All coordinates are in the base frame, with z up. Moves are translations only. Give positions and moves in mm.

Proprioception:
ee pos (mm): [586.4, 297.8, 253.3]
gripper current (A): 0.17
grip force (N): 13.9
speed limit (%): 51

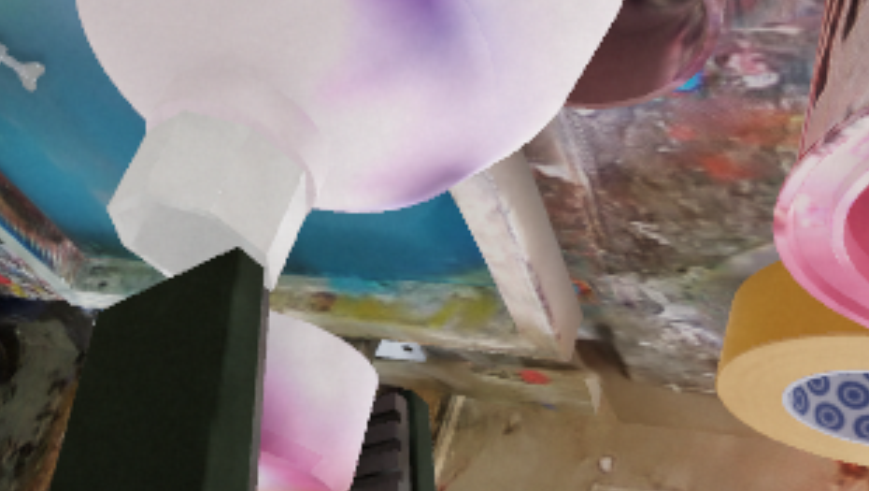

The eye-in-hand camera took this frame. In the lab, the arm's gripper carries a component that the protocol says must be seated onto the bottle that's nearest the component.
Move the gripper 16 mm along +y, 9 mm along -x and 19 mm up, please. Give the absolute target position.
[577.4, 313.8, 272.3]

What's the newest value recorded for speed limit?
51%
